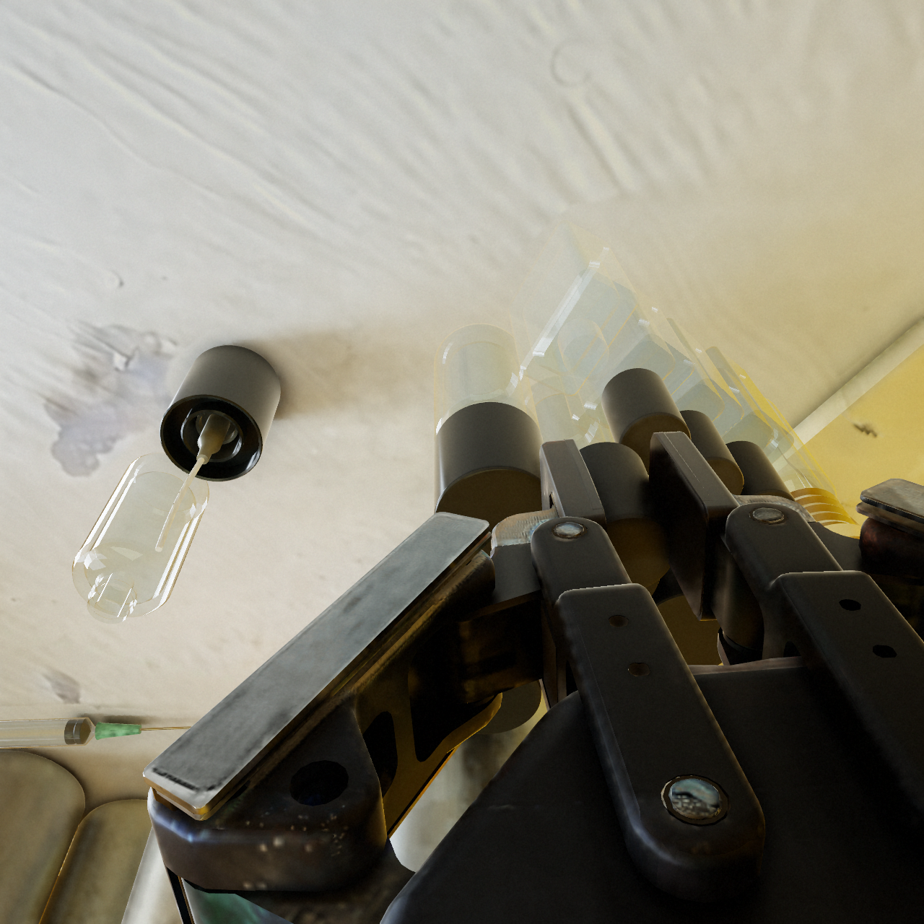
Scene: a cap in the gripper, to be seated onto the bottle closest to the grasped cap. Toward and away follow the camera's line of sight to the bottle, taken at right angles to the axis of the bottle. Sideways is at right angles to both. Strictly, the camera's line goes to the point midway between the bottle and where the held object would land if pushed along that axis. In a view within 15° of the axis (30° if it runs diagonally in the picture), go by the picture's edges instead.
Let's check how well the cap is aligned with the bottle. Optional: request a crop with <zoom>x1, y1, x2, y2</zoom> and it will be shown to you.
<zoom>410, 280, 760, 630</zoom>
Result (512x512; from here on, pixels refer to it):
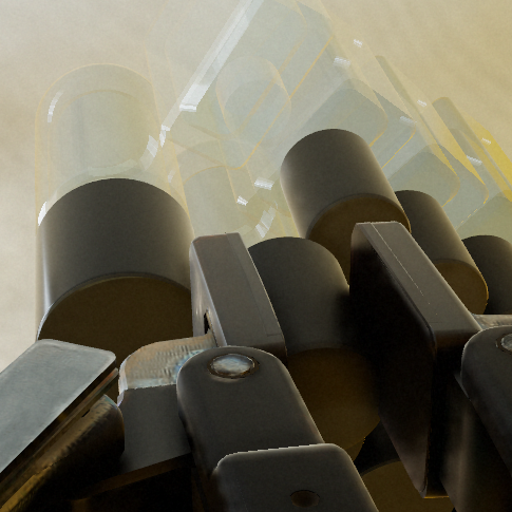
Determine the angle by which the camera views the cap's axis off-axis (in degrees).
35
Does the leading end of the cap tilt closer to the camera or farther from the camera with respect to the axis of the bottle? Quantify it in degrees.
0°
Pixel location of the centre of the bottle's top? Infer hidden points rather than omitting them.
[257, 111]
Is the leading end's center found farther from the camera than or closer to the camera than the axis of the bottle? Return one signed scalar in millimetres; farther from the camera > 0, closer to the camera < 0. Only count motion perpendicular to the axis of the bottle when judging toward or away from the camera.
5.2
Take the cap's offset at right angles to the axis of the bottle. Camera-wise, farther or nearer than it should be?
Farther
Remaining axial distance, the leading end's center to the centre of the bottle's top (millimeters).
49.1 mm
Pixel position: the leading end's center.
[280, 290]
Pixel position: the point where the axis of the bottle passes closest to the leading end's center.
[309, 251]
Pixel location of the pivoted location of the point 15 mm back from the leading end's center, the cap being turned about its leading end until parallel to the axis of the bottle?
[299, 349]
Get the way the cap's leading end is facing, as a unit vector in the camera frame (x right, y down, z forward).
[-0.04, -0.54, 0.84]
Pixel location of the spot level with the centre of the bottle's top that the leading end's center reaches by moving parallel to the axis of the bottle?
[235, 146]
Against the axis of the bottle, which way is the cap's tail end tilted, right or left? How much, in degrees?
0°
